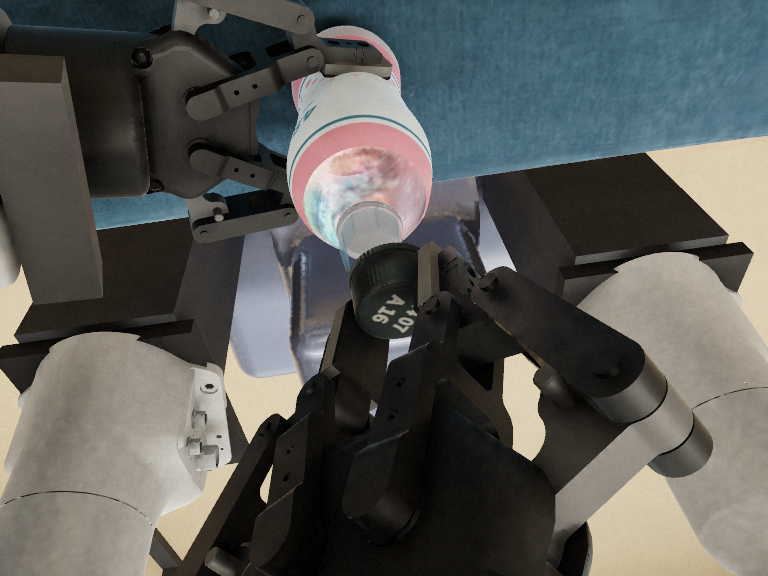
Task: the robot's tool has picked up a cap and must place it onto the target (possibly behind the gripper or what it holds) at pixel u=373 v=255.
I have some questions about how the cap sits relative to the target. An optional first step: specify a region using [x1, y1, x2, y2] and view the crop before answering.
[330, 190, 480, 340]
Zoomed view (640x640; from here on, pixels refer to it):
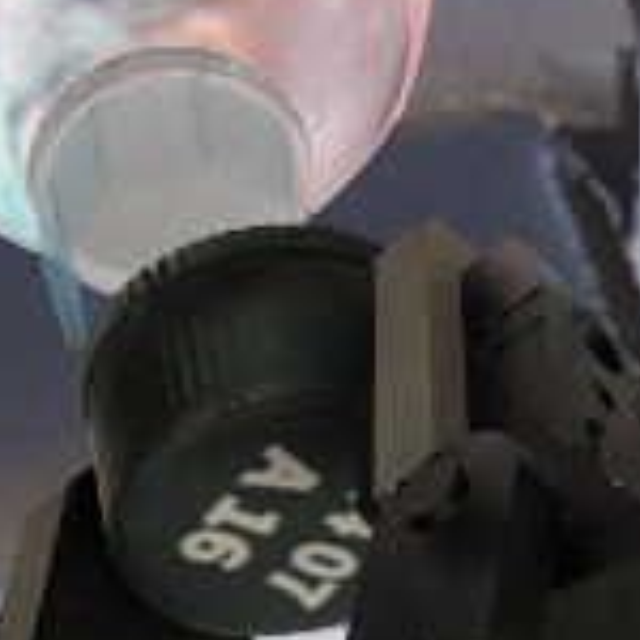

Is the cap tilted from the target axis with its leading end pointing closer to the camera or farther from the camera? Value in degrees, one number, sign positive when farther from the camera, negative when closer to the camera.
-6

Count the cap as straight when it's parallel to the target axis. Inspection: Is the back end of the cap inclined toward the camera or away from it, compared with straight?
The back end is inclined 6° away from the camera.

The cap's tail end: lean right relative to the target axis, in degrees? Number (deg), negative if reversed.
2
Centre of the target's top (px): (186, 277)
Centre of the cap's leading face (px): (261, 360)
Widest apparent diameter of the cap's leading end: 367 px
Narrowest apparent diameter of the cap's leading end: 257 px
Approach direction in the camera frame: [-0.11, -0.64, 0.76]
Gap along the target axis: 13.8 mm
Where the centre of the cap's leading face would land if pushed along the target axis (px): (243, 264)
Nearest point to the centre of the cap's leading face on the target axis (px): (201, 375)
